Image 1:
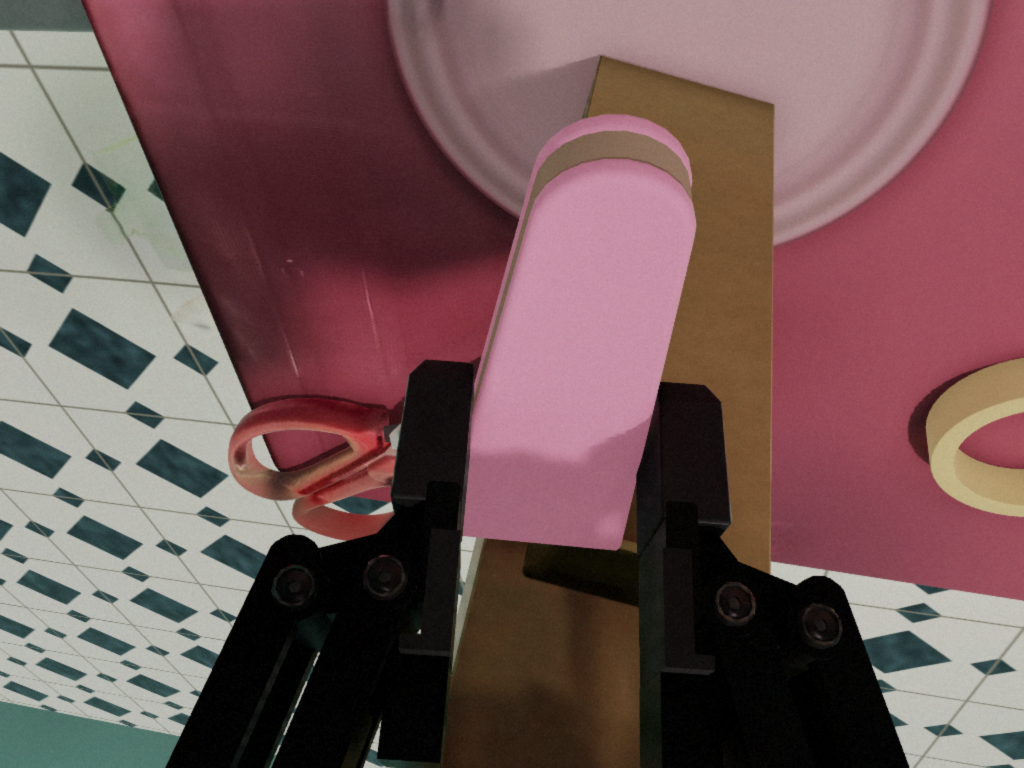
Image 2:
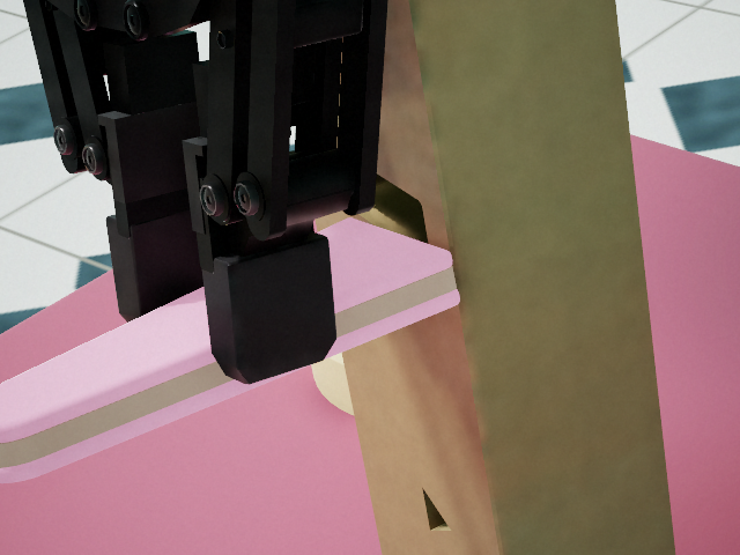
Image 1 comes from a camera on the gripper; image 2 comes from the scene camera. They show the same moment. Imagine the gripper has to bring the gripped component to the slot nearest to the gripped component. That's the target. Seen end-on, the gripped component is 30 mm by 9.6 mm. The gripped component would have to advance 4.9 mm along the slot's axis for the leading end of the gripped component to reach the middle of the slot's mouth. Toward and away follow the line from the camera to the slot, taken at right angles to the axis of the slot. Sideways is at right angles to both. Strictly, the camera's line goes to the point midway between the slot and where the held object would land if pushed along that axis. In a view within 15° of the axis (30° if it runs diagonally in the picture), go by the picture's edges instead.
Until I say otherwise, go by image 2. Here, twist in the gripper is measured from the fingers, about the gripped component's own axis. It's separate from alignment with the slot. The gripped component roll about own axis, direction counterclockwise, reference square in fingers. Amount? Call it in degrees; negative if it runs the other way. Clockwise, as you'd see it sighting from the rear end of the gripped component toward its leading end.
-1
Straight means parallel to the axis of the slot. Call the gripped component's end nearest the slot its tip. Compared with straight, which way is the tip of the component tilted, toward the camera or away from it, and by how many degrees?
Away from the camera, 5°
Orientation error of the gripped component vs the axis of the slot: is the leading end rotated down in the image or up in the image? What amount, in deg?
0 deg
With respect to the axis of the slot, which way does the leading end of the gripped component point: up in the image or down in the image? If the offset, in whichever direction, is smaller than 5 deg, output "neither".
neither
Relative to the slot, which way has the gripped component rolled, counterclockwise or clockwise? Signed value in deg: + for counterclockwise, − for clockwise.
+8
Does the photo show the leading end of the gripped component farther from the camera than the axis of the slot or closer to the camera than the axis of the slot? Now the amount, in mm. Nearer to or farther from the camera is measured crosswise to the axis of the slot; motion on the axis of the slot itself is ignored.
13 mm closer
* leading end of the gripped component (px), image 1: (531, 518)
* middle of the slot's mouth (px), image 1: (617, 568)
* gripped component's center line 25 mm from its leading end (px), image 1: (552, 443)
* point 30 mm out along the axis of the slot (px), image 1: (674, 481)
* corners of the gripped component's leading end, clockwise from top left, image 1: (446, 485), (618, 502), (619, 553), (440, 536)
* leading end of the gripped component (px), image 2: (406, 257)
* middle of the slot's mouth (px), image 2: (377, 200)
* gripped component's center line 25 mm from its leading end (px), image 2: (279, 313)
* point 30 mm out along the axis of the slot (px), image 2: (225, 266)
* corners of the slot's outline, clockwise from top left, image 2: (325, 140), (421, 202), (431, 264), (336, 199)
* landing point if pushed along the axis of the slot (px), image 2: (430, 246)
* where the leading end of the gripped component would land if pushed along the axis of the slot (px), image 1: (526, 532)
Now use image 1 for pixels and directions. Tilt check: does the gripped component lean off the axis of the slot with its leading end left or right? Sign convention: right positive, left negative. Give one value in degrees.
+3
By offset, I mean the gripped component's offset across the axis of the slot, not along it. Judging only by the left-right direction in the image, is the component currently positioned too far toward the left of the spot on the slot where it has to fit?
Yes
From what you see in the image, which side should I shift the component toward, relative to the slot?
The right
